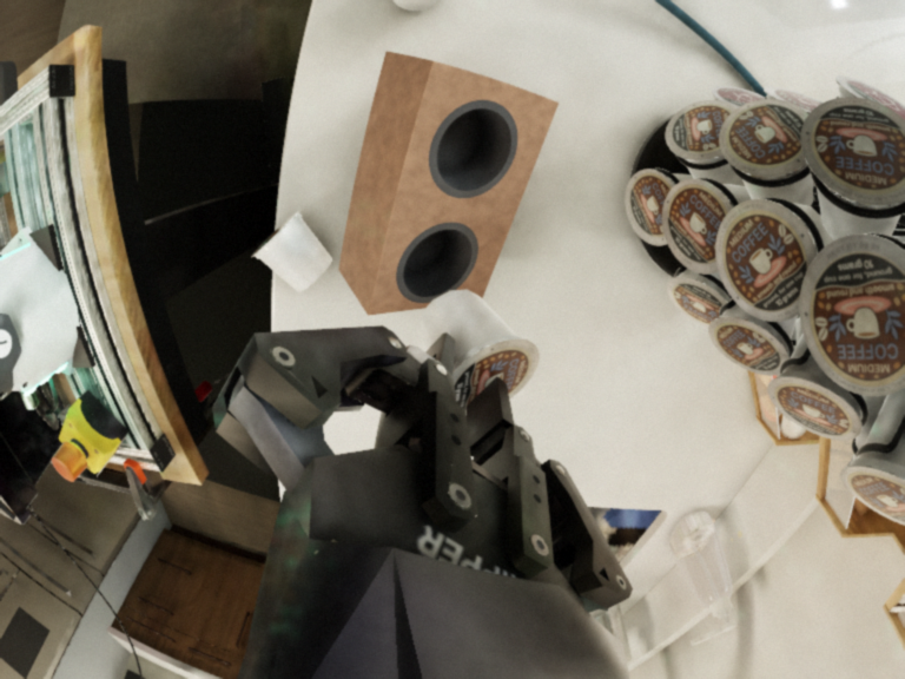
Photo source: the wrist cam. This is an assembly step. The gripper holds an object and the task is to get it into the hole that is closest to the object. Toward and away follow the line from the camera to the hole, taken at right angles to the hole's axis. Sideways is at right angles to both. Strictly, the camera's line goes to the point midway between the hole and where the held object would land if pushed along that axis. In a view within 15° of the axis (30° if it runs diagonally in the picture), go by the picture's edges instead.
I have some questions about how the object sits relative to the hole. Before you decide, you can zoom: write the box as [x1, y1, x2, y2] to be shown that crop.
[320, 170, 560, 410]
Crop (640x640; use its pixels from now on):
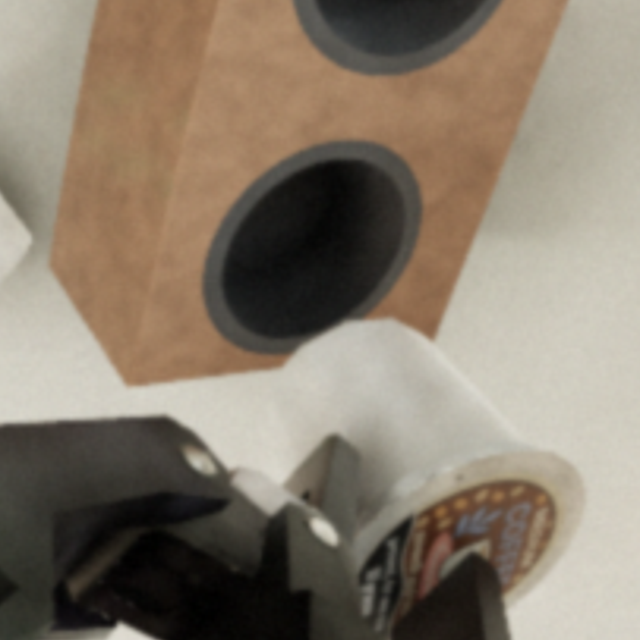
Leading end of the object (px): (346, 392)
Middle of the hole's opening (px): (317, 252)
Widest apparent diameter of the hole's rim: 211 px
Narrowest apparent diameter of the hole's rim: 145 px
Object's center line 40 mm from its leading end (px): (444, 538)
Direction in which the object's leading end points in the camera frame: [-0.42, -0.66, 0.62]
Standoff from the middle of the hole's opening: 34.9 mm
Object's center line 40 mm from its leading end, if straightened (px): (467, 531)
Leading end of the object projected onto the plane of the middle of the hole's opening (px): (261, 294)
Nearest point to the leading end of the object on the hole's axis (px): (407, 345)

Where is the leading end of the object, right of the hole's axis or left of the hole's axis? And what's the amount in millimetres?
Left, 15.0 mm

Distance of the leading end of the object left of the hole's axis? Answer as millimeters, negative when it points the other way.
15.0

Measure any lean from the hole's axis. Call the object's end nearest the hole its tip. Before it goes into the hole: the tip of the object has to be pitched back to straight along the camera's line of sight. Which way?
Toward the lens

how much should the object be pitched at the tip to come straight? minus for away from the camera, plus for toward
+4°
